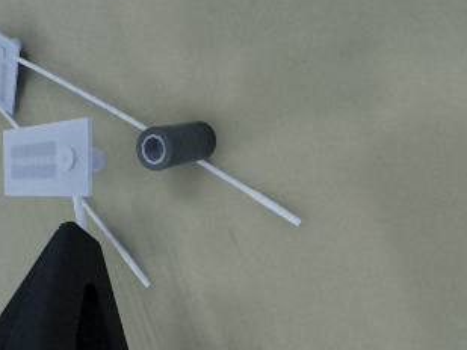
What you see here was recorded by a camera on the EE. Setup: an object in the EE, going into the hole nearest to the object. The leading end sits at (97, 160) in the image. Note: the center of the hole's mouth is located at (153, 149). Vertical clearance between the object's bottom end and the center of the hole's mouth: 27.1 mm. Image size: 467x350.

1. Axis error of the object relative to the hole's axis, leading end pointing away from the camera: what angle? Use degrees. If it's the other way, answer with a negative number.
-1
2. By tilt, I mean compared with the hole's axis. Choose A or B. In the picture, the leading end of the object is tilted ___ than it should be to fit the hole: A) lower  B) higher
A
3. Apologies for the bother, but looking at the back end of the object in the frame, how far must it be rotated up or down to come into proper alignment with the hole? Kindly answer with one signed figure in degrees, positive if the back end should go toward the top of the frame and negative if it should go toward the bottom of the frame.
-10°
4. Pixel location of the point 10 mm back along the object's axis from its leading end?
(70, 158)
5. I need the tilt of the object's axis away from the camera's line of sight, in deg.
46
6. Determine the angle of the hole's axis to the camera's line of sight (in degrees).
37
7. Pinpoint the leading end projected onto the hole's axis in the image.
(96, 160)
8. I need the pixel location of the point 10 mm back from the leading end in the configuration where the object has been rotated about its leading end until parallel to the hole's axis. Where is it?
(71, 164)
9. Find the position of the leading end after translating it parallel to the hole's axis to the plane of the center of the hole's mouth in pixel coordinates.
(153, 149)
